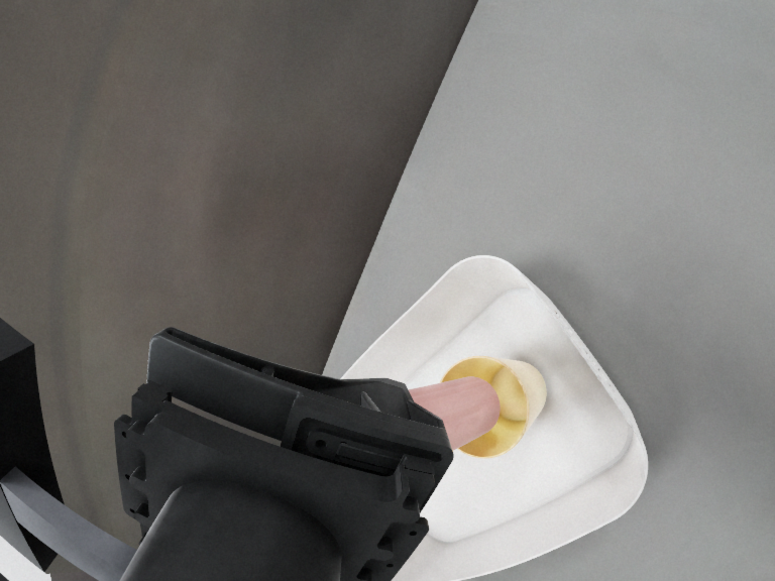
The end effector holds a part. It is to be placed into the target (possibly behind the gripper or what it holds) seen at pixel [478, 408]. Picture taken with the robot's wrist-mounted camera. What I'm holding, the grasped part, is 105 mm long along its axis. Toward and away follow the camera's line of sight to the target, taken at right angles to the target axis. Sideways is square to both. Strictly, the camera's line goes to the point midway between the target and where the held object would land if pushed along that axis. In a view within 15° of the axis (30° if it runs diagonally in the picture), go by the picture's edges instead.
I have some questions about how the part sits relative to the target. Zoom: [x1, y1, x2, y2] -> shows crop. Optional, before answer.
[380, 300, 590, 510]
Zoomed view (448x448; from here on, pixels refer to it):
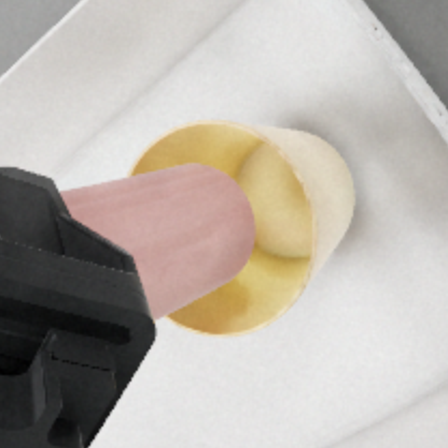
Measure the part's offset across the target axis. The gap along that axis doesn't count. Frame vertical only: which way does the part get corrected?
Toward the bottom
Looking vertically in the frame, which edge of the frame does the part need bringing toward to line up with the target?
The bottom edge
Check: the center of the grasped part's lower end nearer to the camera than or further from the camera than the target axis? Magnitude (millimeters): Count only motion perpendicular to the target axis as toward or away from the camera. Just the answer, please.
Further, 3.9 mm
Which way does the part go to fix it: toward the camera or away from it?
Toward the camera, 3.9 mm.
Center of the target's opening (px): (209, 231)
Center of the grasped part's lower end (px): (196, 227)
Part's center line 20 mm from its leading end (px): (167, 238)
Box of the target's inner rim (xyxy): [120, 125, 311, 333]
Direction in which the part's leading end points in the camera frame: [0.66, 0.09, 0.75]
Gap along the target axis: 0.5 mm
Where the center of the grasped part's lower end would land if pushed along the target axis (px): (197, 226)
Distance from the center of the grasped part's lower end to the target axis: 5.0 mm
